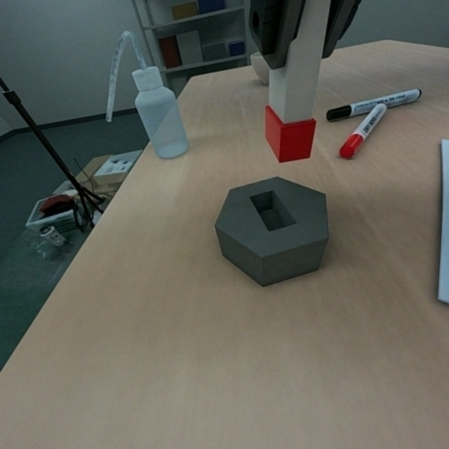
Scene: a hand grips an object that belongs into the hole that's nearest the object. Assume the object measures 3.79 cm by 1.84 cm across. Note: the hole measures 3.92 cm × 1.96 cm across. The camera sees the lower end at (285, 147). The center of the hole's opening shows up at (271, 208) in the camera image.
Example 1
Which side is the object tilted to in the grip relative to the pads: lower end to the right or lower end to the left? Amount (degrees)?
1 degree right

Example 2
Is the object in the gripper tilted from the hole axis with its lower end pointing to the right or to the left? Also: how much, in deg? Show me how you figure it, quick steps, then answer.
Lower end at (285, 147)
30 mm back along its center line: (289, 94)
If it were straight, that would be at (288, 94)
The difference has a component of 0.7 px to the right
At about 1.93 px/mm, that's 0.7 / 1.93 = 0.4 mm
Its upper end leans asin(0.4 / 30) = 1° that way, so its lower end points to the left
So: 1 degree left

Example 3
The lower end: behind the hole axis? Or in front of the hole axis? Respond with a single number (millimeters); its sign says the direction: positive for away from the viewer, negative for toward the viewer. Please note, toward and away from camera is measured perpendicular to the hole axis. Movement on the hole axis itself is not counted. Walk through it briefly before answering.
Lower end at (285, 147), hole at (271, 208)
Gap along the axis ≈ 34.7 mm
Pushed straight in, it lands at (282, 190)
Its miss has a component of 18.7 px away from the viewer
Scale that way ≈ 0.86 px/mm
Offset = 18.7 / 0.86 = 21.7 mm
So: +21.7

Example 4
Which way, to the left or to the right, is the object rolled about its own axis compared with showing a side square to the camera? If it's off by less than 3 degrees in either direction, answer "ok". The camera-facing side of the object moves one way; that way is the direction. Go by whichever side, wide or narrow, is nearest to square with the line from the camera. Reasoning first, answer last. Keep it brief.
Across its lower end, its midline runs from (271, 149) to (299, 144)
Square to the camera, that would run from (270, 147) to (300, 146)
So it's rolled about 18° to the right
So: right

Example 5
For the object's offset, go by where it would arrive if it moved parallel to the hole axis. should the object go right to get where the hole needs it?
no

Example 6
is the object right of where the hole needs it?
yes

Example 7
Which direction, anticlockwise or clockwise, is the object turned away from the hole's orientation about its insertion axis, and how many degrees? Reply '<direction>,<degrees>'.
clockwise,9

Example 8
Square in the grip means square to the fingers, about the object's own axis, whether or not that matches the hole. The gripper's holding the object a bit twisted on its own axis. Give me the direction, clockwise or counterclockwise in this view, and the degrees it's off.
Clockwise, 13°

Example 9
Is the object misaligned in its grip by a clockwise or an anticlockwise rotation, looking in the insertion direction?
Clockwise

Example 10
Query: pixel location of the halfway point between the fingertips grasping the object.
(296, 35)

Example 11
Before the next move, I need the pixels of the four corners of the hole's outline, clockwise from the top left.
(249, 196), (272, 190), (297, 223), (268, 231)

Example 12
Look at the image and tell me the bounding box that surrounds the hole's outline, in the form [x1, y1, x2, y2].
[249, 190, 297, 231]

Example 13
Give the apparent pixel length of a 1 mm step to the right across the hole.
1.4
